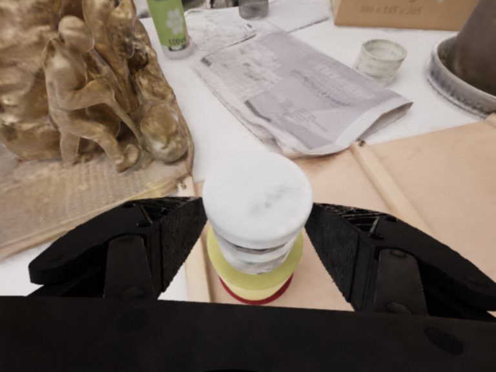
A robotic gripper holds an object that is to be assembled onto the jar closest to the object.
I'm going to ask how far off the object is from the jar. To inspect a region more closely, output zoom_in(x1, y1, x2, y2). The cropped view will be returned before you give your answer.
zoom_in(190, 130, 340, 280)
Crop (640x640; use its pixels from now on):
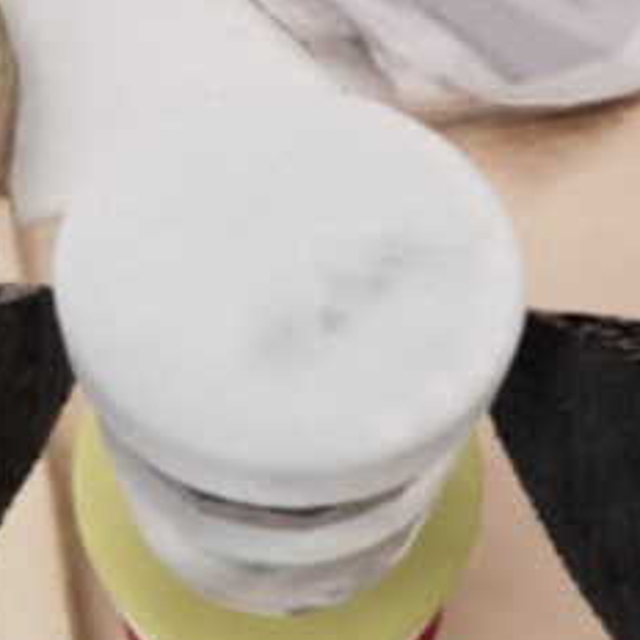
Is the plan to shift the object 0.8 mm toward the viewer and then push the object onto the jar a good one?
Not yet. Swing the object's back end 6° toward the viewer, pivoting on its leading end. Then make that move, and guide it straight on.
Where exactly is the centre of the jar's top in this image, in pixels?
(285, 331)
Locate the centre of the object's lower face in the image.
(286, 293)
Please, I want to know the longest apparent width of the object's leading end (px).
449
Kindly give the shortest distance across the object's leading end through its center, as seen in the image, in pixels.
373
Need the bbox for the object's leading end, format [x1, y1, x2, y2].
[61, 134, 510, 506]
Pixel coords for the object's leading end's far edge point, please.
(296, 133)
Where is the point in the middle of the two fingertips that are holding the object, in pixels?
(281, 321)
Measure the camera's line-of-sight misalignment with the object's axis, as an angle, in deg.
34
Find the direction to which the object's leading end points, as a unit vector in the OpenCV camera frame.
[-0.02, 0.61, 0.79]
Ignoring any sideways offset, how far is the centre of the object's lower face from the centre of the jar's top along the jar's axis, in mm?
9.7 mm
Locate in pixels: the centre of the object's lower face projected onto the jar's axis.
(287, 298)
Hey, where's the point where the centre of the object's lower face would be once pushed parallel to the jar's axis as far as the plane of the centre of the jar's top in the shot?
(284, 325)
